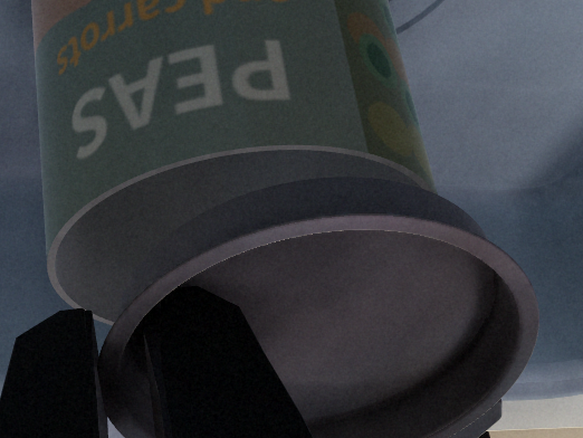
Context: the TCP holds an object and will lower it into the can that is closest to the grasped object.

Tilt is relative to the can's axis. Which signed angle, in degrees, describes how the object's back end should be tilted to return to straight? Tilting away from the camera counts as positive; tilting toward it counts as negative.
+13.2°
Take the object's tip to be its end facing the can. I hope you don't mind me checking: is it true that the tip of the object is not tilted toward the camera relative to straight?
Yes
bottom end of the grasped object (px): (309, 312)
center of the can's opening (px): (247, 253)
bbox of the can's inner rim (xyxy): [55, 148, 432, 333]
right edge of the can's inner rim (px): (435, 222)
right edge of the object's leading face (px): (497, 277)
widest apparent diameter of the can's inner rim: 383 px
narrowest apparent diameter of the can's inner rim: 175 px
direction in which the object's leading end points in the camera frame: [-0.15, -0.72, 0.67]
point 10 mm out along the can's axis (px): (255, 310)
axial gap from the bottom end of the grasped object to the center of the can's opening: 12 mm
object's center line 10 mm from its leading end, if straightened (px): (320, 372)
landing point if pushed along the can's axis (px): (298, 246)
